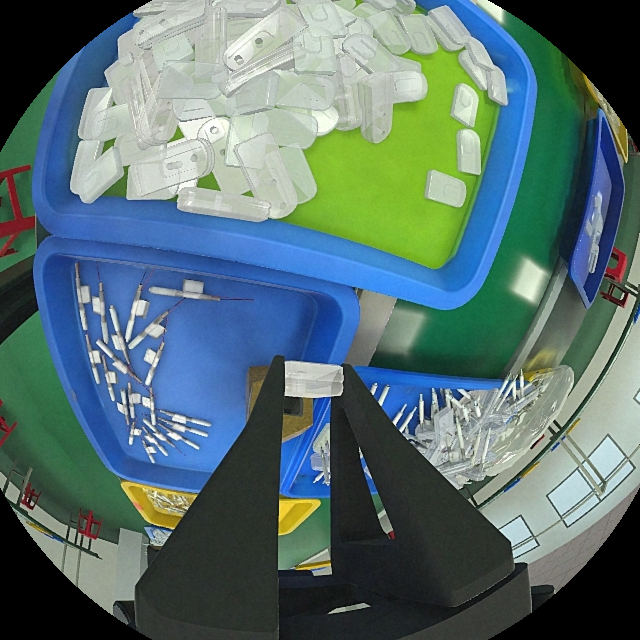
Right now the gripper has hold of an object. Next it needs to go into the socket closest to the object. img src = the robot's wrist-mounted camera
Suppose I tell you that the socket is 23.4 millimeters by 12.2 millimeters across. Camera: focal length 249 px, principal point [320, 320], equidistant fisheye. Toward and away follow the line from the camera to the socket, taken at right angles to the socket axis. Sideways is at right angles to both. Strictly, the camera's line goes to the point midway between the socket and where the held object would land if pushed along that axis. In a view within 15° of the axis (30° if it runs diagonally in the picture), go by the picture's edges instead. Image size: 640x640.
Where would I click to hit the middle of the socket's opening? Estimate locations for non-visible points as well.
[282, 403]
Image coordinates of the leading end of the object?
[294, 386]
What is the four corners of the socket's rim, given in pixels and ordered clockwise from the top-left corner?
[265, 392], [300, 397], [300, 414], [263, 410]
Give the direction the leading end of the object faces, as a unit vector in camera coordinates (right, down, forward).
[-0.24, 0.32, 0.92]
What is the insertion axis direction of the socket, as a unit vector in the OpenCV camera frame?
[-0.31, 0.60, 0.74]
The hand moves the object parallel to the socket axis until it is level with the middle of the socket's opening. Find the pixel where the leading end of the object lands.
[281, 407]
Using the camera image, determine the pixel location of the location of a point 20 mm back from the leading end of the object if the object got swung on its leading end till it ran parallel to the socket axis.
[304, 369]
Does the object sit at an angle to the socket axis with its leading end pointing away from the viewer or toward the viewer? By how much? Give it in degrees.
19° away
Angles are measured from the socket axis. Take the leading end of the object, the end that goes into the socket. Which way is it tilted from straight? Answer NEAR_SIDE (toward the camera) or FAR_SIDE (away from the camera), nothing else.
FAR_SIDE
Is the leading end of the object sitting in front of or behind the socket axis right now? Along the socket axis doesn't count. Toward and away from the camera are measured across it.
in front
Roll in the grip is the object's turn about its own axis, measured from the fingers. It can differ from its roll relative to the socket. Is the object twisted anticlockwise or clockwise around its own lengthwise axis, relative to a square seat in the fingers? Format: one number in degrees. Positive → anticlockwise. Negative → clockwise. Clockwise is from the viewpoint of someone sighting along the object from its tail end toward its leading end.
1
